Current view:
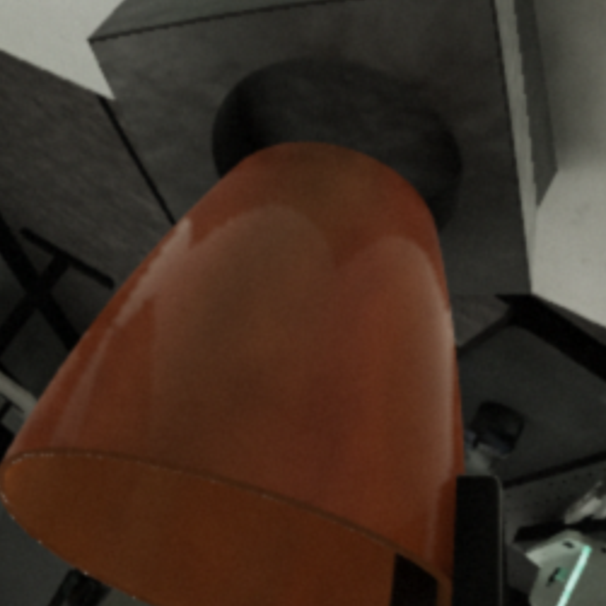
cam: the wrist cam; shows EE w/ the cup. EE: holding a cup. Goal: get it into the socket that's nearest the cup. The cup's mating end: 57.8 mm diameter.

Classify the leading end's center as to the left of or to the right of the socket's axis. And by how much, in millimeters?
right, 3.1 mm
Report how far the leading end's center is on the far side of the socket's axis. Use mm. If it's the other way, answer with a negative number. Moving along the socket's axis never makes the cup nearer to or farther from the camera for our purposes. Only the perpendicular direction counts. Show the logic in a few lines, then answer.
Leading end at (326, 228), socket at (333, 169)
Gap along the axis ≈ 13.9 mm
Pushed straight in, it lands at (341, 187)
Its miss has a component of 15.0 px to the far side
Scale that way ≈ 3.22 px/mm
Offset = 15.0 / 3.22 = 4.7 mm
Answer: 4.7
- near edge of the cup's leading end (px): (357, 147)
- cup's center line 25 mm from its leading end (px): (298, 316)
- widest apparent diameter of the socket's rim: 258 px
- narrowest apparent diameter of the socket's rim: 194 px
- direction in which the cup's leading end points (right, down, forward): [0.14, -0.73, 0.67]
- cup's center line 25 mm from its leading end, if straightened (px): (297, 315)
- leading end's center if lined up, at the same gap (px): (318, 209)
